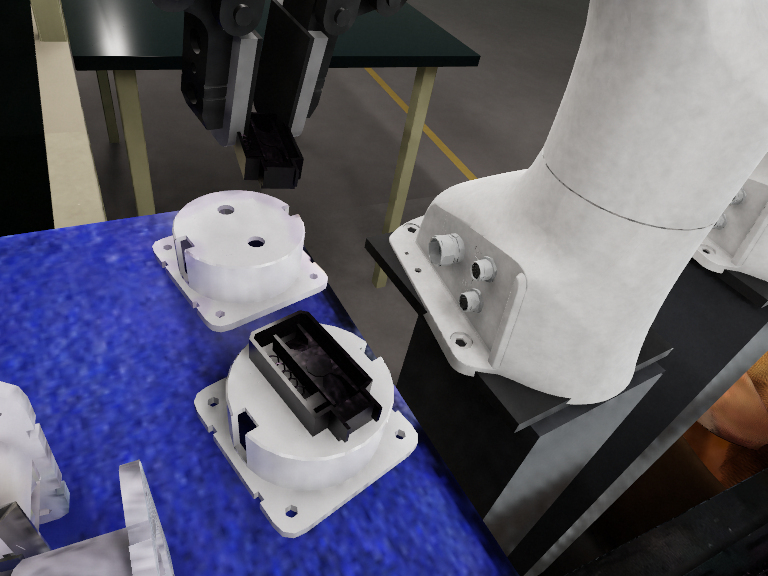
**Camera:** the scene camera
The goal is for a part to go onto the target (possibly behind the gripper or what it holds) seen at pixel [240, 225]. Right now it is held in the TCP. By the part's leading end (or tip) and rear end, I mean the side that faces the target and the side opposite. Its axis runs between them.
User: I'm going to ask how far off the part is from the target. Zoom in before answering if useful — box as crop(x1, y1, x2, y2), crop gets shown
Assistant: crop(80, 60, 390, 370)
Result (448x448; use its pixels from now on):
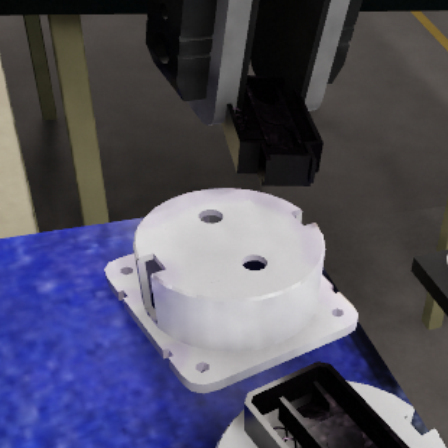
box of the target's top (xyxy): [133, 187, 325, 299]
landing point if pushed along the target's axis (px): (265, 210)
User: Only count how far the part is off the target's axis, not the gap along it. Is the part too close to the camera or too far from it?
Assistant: Too far
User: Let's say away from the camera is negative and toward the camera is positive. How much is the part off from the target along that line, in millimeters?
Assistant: -11.6 mm
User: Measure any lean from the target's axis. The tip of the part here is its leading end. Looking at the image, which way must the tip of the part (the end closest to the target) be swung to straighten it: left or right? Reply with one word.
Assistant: right
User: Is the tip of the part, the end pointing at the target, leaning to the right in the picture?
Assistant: No
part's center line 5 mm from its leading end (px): (269, 122)
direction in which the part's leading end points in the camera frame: [-0.25, 0.72, 0.65]
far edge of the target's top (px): (233, 186)
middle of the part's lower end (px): (267, 142)
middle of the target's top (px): (232, 238)
